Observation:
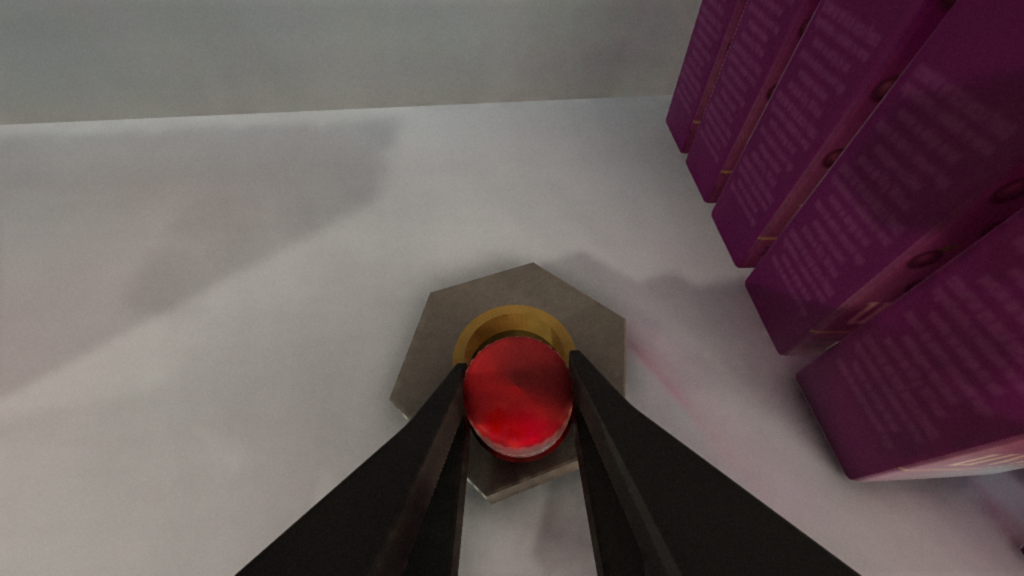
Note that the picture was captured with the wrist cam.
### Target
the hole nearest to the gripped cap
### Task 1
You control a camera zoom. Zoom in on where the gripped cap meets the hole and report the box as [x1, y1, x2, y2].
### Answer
[310, 116, 770, 576]
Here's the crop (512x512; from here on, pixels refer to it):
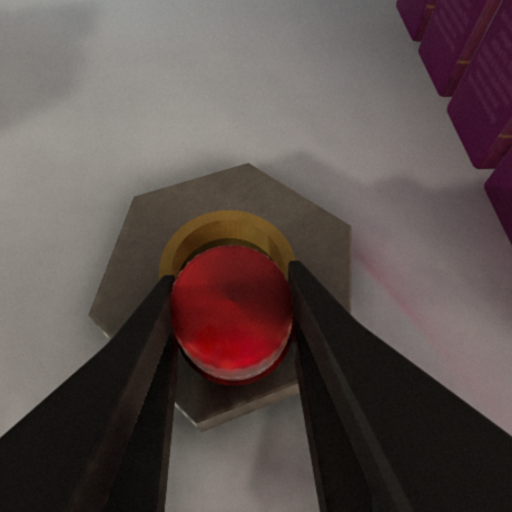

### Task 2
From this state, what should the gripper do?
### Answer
Tilt the gripped cap's tail end 7 degrees away from the camera, pivoting on its leading end. Move the gripped cap 20 mm away from the camera. Then slide it straight in.

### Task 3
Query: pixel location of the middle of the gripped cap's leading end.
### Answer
(233, 321)

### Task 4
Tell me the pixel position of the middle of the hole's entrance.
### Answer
(227, 267)

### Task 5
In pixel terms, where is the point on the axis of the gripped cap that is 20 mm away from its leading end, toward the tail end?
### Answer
(231, 303)

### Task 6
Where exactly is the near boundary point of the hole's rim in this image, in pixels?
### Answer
(230, 323)

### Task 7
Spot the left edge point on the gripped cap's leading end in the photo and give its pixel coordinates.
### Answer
(175, 325)

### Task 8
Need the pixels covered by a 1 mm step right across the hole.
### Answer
3.1

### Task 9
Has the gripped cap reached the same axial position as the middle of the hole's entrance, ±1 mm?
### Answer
no

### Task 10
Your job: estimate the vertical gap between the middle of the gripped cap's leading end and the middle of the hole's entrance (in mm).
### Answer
7 mm

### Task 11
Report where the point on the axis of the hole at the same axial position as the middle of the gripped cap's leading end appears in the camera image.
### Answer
(226, 257)

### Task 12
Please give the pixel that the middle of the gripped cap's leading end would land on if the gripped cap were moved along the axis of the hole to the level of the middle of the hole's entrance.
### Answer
(234, 329)
